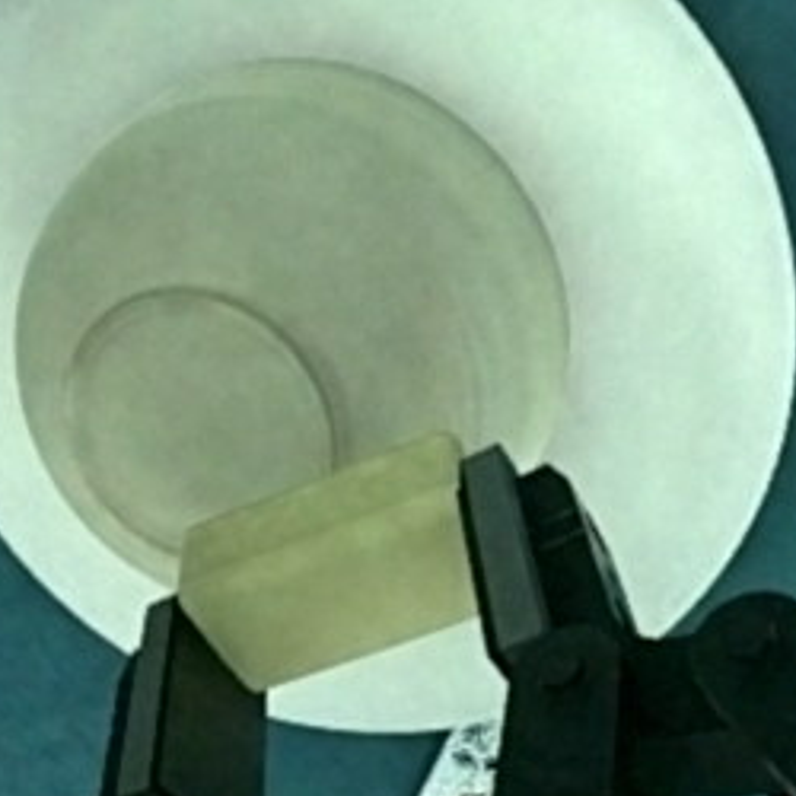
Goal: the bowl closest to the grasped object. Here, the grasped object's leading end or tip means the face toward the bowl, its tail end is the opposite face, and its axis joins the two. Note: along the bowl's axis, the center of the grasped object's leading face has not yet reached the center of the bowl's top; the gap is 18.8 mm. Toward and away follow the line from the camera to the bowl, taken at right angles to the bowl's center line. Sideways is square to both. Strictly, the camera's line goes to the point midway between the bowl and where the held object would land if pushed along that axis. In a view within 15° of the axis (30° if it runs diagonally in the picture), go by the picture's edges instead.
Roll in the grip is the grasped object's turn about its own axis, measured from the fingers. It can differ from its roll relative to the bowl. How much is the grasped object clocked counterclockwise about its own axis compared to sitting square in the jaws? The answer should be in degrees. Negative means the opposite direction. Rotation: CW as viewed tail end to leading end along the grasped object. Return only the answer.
-6
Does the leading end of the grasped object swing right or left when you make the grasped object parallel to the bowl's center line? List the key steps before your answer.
Leading end at (342, 530)
10 mm back along its center line: (347, 579)
If it were straight, that would be at (322, 564)
The difference has a component of 30.0 px right
At about 7.24 px/mm, that's 30.0 / 7.24 = 4.1 mm
Its tail end leans asin(4.1 / 10) = 24° that way, so its leading end points left
Answer: right
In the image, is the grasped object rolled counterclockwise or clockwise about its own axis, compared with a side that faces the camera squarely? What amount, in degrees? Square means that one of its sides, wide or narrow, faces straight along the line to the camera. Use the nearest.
21° counterclockwise
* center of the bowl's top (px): (192, 435)
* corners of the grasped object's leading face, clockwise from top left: (173, 526), (449, 419), (506, 531), (251, 624)
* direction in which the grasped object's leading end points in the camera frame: [-0.13, -0.56, 0.82]
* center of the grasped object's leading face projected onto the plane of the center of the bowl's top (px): (374, 475)
